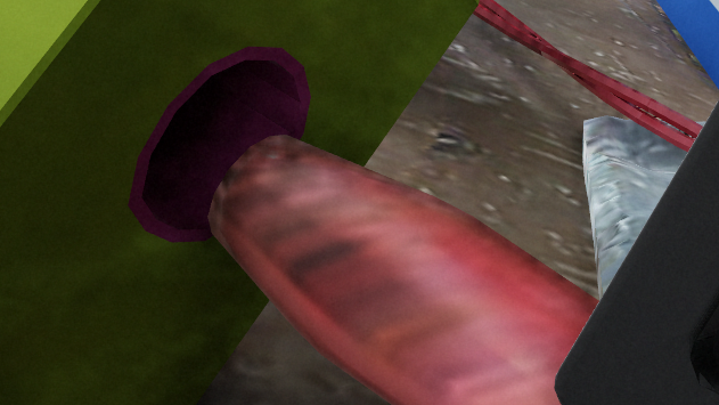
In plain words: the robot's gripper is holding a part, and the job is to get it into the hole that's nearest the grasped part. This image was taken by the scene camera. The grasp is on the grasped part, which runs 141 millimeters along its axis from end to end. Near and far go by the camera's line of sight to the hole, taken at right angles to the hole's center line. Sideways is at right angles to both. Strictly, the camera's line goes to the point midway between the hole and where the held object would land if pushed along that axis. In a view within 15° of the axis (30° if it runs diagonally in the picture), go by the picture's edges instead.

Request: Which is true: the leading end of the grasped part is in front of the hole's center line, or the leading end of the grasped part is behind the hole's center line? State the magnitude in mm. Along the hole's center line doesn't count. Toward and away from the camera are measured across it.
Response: behind, 1.3 mm

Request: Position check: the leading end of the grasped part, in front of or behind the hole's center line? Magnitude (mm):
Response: behind, 1.3 mm

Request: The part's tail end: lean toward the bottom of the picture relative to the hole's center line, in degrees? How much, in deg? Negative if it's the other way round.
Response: 1

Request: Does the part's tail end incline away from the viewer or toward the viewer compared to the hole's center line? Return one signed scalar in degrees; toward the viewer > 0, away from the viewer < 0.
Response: -1

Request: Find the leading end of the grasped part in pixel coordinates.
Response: (255, 187)

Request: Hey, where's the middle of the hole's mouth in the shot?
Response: (226, 146)

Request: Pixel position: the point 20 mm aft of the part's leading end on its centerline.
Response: (389, 278)

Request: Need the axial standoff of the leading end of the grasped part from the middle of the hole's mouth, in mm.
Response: 5.3 mm

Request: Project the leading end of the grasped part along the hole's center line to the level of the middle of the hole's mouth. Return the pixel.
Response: (221, 165)
